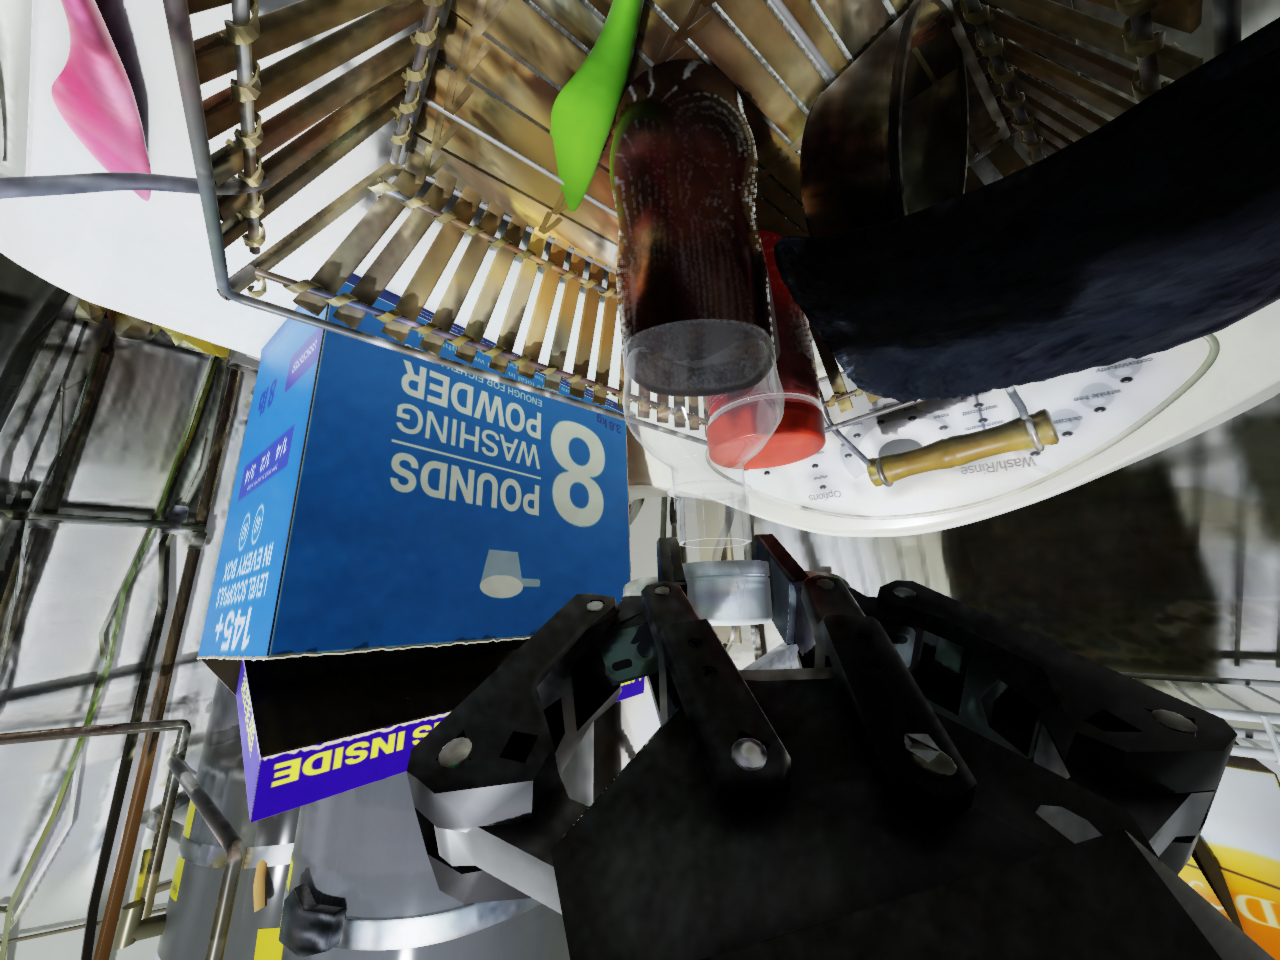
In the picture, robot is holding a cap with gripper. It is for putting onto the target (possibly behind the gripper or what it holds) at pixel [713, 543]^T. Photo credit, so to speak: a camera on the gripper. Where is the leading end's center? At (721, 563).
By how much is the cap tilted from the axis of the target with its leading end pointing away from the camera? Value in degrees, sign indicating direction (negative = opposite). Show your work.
If it were straight, the cap would be seen about 85° from end-on
It's seen about 86° from end-on
Its back end leans 86 - 85 = 1° away from the camera, so its leading end points towards the camera
Answer: -1
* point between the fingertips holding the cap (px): (714, 557)
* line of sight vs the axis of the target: 82°
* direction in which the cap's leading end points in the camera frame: [-0.02, -0.97, 0.26]
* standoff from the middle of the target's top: 7.6 mm
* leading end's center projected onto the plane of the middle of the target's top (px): (720, 541)
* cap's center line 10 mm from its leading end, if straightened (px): (723, 593)
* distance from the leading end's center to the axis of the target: 4.4 mm
